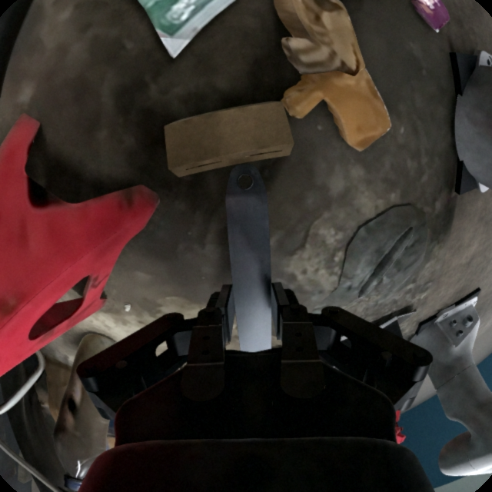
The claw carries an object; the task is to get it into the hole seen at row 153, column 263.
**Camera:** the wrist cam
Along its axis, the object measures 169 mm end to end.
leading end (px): (244, 163)
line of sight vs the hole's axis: 70 degrees
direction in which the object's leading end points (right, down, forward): [-0.07, -0.98, -0.20]
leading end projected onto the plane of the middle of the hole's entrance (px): (243, 159)
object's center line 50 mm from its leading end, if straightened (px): (259, 244)
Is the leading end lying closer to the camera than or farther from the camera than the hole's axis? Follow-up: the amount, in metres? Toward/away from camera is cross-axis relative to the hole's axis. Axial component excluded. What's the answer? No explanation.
farther, 0.0028 m
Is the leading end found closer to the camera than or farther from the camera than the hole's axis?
farther
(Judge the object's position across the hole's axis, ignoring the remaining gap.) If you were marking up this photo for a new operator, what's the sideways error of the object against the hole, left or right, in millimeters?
Left, 13.1 mm
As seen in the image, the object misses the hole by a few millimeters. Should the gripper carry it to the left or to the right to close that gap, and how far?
To the right, 13.1 mm
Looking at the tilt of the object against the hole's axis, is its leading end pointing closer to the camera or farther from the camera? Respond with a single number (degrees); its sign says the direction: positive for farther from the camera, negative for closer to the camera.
-10
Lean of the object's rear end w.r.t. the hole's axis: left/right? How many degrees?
left, 8 degrees
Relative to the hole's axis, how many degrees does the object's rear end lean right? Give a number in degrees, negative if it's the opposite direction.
-8
